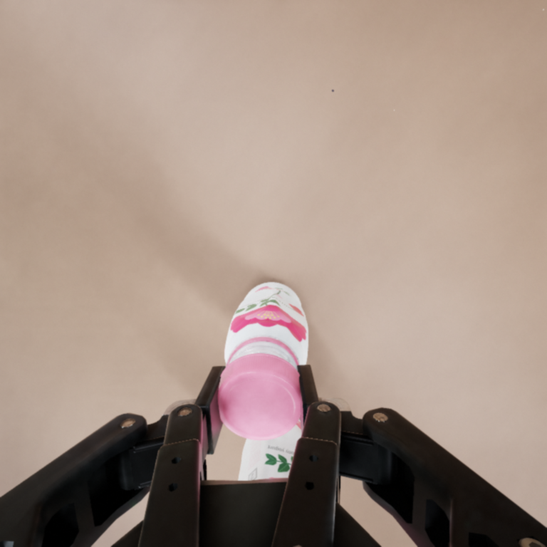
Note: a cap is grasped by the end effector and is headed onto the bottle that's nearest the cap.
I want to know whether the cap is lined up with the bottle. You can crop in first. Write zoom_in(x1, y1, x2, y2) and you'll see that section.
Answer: zoom_in(200, 320, 360, 480)
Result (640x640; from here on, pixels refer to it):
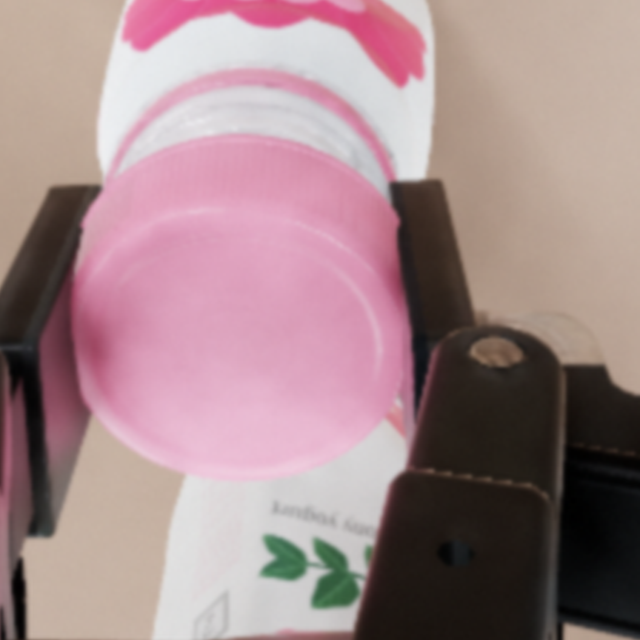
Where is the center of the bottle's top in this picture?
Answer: (245, 260)
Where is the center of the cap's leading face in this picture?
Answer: (242, 280)
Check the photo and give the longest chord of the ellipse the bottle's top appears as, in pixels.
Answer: 279
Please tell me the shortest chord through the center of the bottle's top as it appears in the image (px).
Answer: 268
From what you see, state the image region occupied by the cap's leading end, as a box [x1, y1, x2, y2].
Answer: [72, 133, 414, 414]
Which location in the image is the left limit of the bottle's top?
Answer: (106, 240)
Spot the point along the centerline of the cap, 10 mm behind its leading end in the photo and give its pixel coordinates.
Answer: (238, 340)
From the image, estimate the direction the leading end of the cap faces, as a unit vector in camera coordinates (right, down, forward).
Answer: [0.01, -0.32, 0.95]
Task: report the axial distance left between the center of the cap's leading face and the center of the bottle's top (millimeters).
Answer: 5
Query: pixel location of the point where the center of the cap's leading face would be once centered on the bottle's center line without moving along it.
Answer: (242, 280)
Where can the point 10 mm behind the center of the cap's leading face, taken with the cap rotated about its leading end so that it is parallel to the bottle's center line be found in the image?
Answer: (237, 319)
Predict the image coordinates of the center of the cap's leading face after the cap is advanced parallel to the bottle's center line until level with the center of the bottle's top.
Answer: (245, 260)
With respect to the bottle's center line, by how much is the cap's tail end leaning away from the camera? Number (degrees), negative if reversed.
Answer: +15
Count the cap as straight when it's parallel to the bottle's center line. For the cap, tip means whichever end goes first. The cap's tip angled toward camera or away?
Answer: toward
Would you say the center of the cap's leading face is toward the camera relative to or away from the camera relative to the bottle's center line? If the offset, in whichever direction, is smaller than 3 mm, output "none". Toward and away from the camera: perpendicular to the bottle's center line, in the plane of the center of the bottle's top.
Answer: none
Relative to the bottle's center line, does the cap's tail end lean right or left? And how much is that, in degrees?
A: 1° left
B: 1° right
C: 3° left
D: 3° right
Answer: D
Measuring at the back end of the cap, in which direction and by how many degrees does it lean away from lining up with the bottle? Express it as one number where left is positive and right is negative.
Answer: -3°
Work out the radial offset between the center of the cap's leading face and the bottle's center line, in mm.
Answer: 0
